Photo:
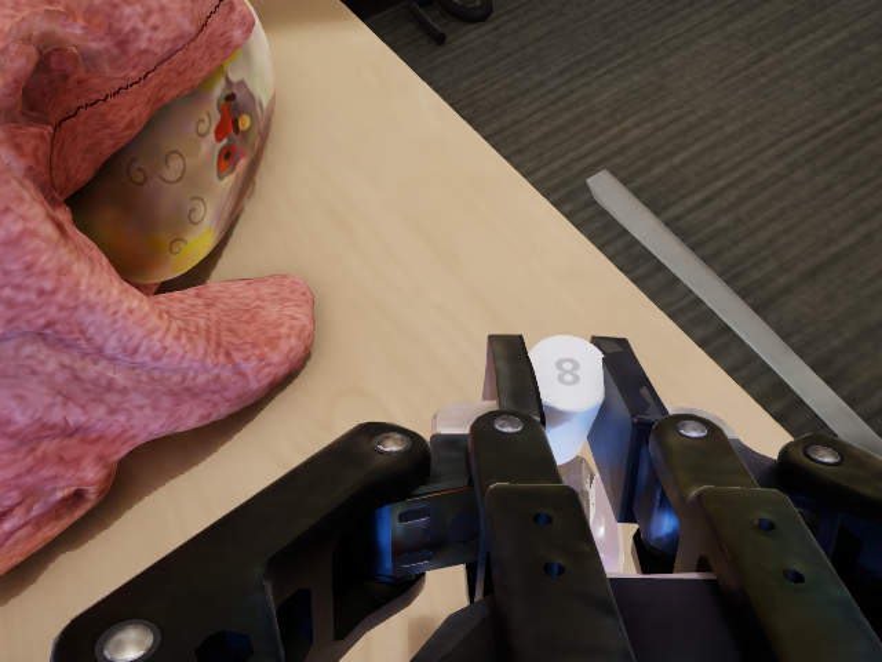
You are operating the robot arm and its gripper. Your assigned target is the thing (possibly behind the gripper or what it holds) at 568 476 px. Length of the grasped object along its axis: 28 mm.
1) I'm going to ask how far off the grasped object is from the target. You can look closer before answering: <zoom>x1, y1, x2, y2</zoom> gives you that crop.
<zoom>440, 330, 690, 580</zoom>
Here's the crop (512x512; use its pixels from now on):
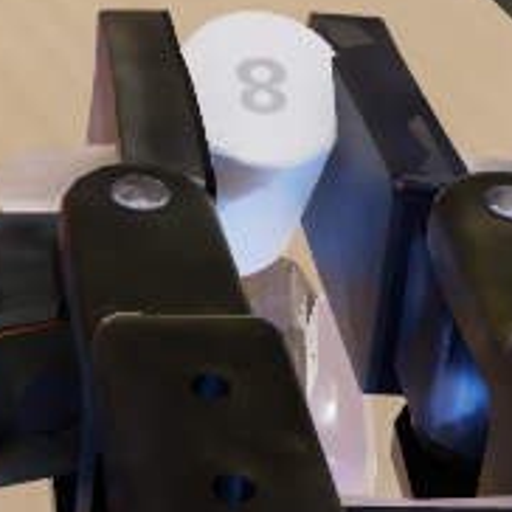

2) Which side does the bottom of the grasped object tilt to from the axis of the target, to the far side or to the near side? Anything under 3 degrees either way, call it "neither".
far side

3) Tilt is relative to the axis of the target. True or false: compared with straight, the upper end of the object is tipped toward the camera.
True

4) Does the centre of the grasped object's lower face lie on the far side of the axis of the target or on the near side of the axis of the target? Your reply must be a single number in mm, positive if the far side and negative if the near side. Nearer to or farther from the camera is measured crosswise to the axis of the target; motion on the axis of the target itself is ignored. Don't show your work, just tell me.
-3

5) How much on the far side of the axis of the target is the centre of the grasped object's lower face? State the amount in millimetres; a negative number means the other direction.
-3

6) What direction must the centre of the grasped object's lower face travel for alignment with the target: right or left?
right

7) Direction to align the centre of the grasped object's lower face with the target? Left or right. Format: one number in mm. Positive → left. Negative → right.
-4

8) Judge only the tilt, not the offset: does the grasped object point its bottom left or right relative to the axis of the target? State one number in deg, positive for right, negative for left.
-12

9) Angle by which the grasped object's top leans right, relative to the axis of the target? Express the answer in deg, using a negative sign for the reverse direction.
+12

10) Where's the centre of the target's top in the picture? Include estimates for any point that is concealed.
(262,299)

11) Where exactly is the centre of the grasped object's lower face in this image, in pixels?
(217,202)

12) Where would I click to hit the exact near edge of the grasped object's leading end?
(222,279)

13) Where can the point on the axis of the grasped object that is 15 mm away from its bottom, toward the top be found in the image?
(239,143)

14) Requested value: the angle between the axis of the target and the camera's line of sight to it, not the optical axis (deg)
25

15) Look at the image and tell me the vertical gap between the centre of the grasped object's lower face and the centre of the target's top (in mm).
32

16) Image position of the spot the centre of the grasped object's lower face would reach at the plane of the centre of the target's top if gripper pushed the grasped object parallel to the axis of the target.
(231,321)
